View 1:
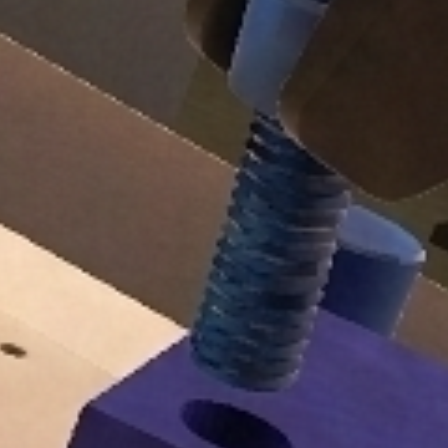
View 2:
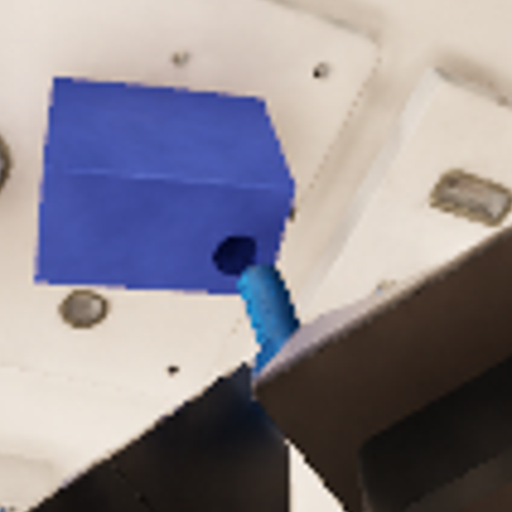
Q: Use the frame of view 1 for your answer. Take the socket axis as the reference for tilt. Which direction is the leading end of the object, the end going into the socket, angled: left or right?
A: right
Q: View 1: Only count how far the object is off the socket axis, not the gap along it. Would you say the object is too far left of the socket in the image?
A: Yes
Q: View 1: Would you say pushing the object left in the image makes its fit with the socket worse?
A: Yes
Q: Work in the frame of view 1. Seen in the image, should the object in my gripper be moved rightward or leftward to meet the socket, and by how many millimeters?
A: Rightward, 1.3 mm
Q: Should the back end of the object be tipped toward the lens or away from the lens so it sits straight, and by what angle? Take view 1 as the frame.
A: Away from the lens, 4.3°
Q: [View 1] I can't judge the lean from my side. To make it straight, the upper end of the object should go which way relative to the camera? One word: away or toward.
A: away
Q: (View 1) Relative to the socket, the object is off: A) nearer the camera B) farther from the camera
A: A
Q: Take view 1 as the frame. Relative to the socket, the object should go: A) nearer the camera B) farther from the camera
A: B
